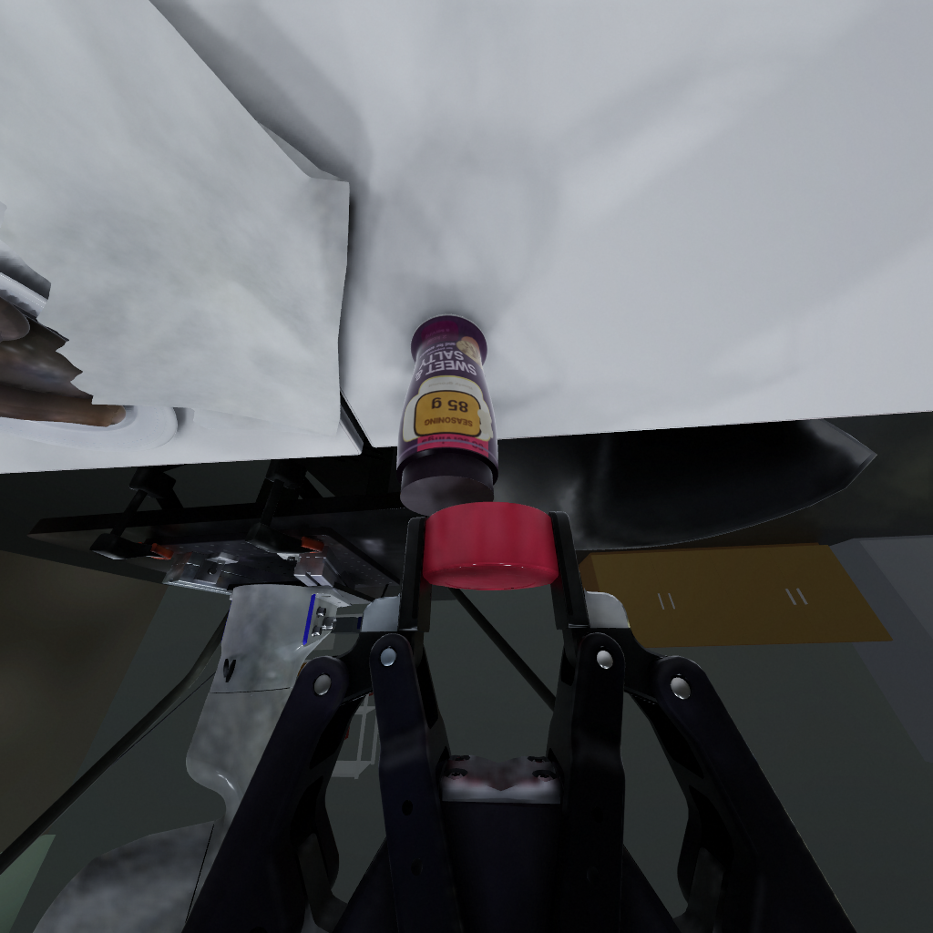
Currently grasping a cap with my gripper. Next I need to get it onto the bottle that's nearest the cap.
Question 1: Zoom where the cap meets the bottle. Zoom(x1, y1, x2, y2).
zoom(390, 320, 680, 610)
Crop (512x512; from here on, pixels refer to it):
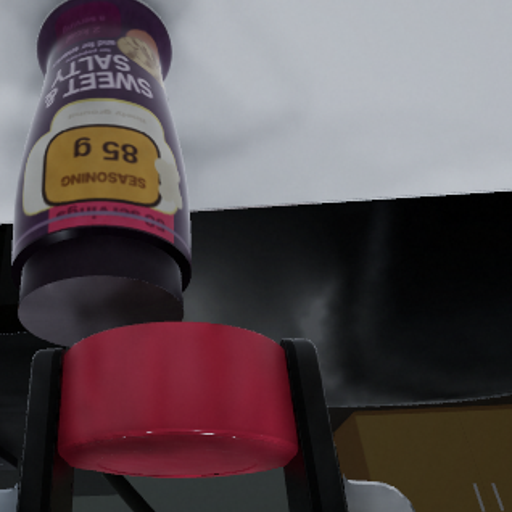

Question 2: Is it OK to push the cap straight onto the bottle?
Not yet. Shift the cap 16.9 mm left and 8.6 mm farther from the camera. Then guide it straight on.

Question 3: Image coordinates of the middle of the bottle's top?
(101, 317)

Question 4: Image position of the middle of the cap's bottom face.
(173, 365)

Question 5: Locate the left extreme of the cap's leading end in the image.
(63, 364)

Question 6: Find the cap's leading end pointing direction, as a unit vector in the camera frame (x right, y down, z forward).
[0.01, -0.86, 0.51]

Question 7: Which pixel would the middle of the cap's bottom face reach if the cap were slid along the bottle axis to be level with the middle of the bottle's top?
(169, 300)

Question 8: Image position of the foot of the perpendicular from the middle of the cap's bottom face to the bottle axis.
(100, 380)
